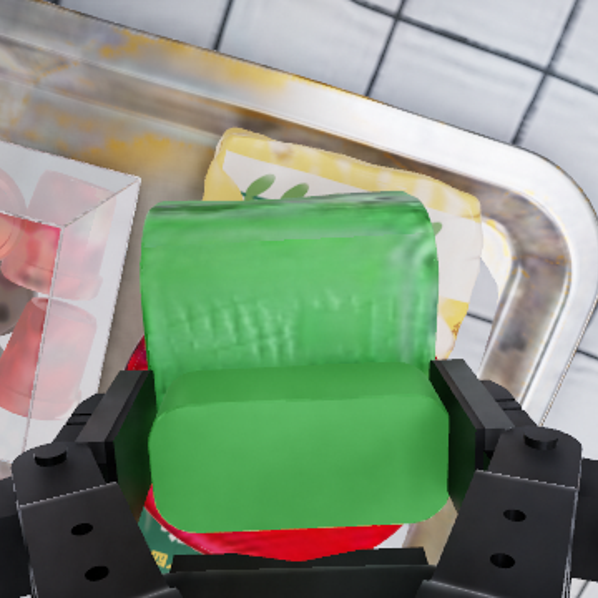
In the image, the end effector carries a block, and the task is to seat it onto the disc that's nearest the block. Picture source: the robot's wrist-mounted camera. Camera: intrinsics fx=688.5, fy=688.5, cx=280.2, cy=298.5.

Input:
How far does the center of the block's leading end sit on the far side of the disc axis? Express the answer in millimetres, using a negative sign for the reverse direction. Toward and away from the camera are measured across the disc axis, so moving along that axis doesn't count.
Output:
-37
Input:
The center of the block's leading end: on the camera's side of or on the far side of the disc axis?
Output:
Camera's side
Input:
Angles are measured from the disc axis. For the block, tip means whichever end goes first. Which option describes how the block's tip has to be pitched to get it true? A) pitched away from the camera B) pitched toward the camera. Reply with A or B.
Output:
B
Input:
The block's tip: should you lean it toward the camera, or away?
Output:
toward
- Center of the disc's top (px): (284, 434)
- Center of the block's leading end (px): (285, 314)
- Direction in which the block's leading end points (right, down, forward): [-0.01, -0.26, 0.97]
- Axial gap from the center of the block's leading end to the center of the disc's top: 3 mm
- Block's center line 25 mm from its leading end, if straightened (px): (286, 347)
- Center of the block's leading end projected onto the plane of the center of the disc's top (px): (285, 311)
